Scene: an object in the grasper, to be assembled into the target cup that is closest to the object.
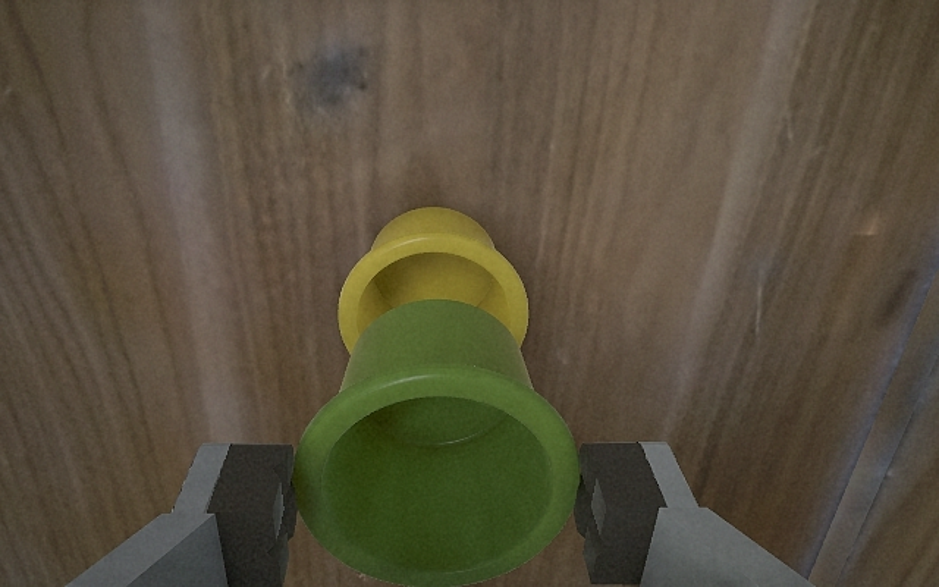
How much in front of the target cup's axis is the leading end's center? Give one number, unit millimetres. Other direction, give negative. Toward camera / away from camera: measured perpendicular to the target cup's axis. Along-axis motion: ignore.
13.1
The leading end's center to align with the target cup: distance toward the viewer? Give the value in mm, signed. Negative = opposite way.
-13.1
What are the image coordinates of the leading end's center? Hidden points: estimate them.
(436, 375)
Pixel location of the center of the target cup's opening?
(434, 322)
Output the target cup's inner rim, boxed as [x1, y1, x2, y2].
[356, 252, 511, 384]
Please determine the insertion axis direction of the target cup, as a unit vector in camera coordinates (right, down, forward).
[-0.05, -0.49, 0.87]
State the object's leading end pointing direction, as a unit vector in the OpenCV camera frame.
[-0.05, -0.47, 0.88]
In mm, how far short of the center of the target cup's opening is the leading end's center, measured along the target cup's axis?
43.6 mm
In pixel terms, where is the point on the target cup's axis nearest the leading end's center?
(435, 420)
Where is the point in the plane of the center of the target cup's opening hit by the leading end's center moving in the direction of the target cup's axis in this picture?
(435, 282)
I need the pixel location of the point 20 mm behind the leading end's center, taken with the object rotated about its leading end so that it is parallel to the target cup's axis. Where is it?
(437, 435)
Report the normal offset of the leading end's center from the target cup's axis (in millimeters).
13.1 mm
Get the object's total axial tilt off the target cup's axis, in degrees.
2 degrees
